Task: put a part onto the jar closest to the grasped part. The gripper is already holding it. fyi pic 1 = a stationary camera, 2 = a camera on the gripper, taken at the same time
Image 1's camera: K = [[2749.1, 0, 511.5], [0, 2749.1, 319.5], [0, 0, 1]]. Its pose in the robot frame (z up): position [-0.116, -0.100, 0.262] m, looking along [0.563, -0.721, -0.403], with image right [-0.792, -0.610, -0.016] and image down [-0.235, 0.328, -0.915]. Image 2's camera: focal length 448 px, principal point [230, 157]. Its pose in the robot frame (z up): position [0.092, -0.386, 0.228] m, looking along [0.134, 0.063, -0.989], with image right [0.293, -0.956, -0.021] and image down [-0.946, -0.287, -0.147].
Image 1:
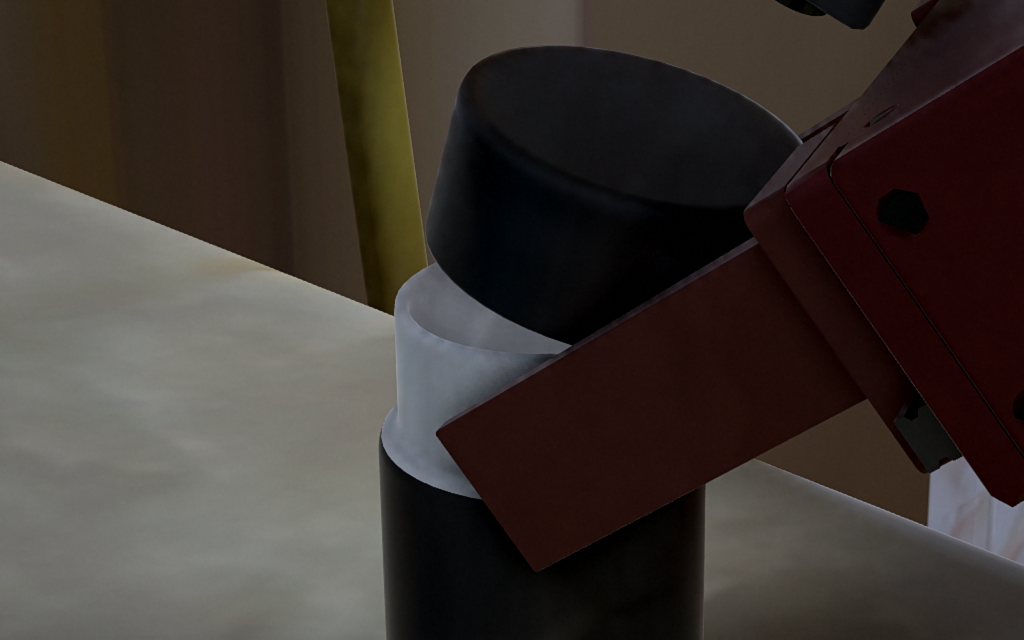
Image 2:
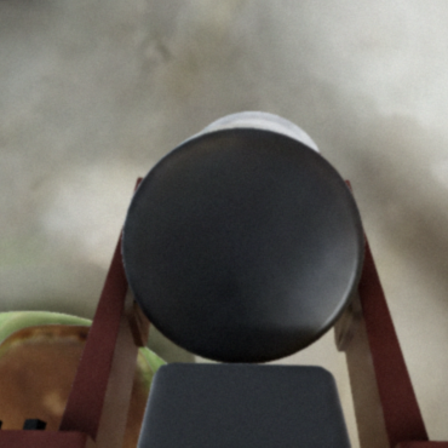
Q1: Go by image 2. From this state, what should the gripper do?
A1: Swing the part's top 15° up in the image, pivoting on its bottom. Move the part 3.0 mm right and 10.0 mm up in the image. Then slide it straight on.

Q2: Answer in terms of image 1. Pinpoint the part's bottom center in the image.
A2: [599, 266]

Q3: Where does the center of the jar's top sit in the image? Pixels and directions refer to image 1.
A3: [540, 297]

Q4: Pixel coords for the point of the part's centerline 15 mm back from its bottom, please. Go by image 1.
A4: [626, 172]

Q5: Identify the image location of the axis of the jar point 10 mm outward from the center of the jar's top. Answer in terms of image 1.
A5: [539, 232]

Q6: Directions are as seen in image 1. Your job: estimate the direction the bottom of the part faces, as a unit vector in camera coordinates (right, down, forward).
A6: [-0.23, 0.85, 0.47]

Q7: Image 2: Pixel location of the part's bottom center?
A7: [241, 222]

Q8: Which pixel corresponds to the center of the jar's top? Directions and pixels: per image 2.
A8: [252, 185]

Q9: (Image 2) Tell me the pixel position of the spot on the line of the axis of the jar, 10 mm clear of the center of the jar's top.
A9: [253, 182]

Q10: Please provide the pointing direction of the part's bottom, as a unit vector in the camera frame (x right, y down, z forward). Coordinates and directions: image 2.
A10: [0.01, -0.12, 0.99]

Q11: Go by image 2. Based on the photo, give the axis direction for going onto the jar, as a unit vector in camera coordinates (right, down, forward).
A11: [0.02, 0.15, 0.99]

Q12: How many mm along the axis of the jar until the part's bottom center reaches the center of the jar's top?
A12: 7.2 mm

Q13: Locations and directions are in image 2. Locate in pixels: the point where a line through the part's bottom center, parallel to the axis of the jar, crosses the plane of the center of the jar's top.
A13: [241, 222]

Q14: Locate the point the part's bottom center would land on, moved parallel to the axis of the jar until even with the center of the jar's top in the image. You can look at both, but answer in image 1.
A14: [599, 314]

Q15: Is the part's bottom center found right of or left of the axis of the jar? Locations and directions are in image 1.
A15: Right

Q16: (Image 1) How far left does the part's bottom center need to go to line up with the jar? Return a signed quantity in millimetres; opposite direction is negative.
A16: 8.4

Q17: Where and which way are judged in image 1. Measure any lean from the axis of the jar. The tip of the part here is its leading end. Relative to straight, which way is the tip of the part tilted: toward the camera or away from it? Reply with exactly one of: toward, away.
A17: away

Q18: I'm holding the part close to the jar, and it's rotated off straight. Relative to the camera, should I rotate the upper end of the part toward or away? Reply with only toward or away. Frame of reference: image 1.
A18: away
